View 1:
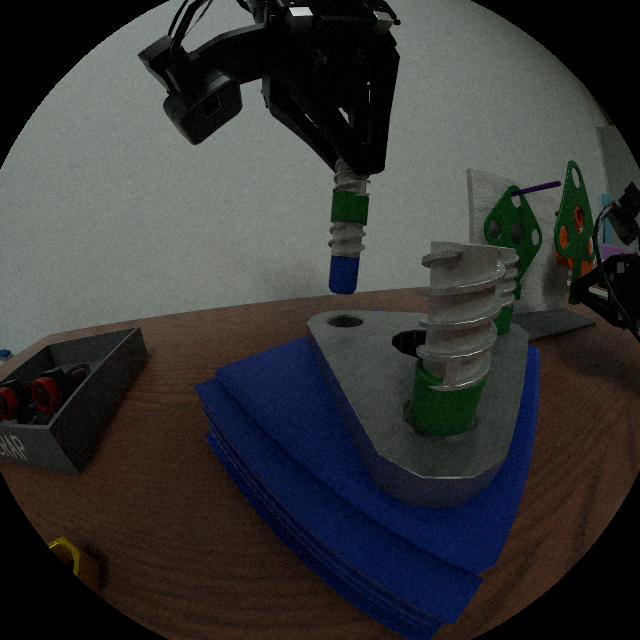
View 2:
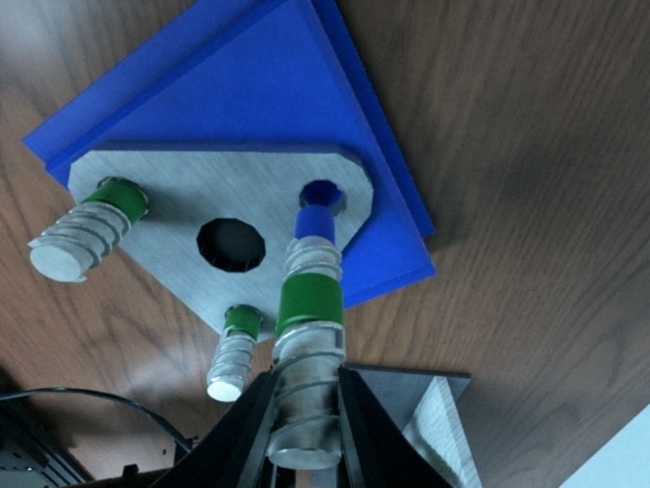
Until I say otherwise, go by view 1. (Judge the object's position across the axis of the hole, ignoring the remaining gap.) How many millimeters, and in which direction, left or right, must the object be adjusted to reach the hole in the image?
2.0 mm, right

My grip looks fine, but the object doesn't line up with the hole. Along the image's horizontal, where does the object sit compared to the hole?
To the left of it.

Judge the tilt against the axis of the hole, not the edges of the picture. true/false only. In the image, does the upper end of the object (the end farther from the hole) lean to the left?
false

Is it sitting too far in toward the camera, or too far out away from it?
Too far in toward the camera

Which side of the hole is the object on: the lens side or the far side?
the lens side

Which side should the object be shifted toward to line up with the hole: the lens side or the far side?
the far side

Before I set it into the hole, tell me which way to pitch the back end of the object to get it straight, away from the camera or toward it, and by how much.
Toward the camera by 2°

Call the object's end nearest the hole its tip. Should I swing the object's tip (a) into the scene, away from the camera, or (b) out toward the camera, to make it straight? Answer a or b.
a
